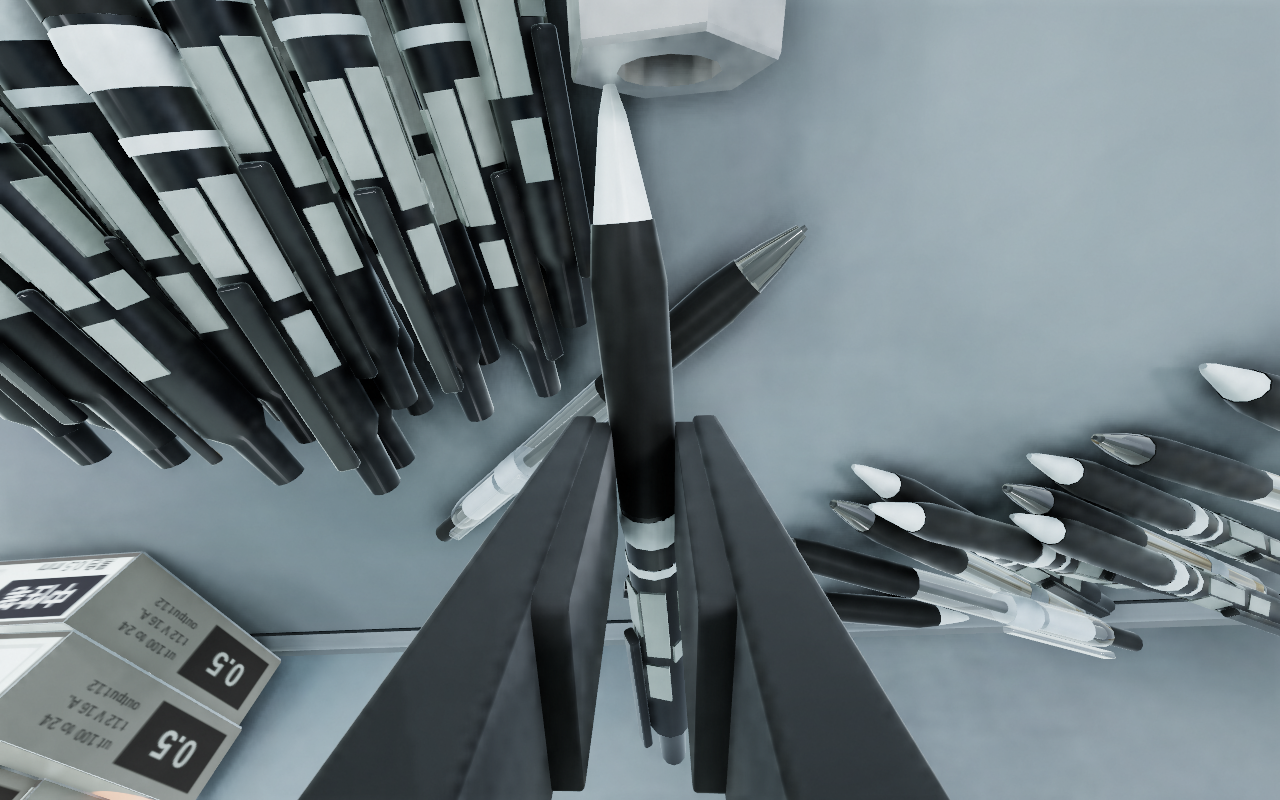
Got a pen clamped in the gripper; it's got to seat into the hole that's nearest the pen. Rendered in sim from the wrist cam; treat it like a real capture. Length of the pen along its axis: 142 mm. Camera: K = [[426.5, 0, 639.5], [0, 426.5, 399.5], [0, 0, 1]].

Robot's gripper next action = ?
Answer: Swing the pen's rear end 4° left, pivoting on its leading end. Move the pen 6.9 mm right and 2.2 mm towards the camera. Then slide it straight in.

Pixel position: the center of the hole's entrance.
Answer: (668, 72)

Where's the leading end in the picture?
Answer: (609, 85)

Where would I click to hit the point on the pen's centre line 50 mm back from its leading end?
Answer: (644, 446)

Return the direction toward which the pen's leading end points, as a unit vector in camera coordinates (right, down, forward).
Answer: [-0.09, -0.90, -0.42]

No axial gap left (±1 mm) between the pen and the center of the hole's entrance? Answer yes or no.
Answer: yes

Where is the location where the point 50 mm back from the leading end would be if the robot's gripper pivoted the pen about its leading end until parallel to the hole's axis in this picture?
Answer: (622, 451)

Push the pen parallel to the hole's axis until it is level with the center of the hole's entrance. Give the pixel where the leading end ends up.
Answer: (609, 78)
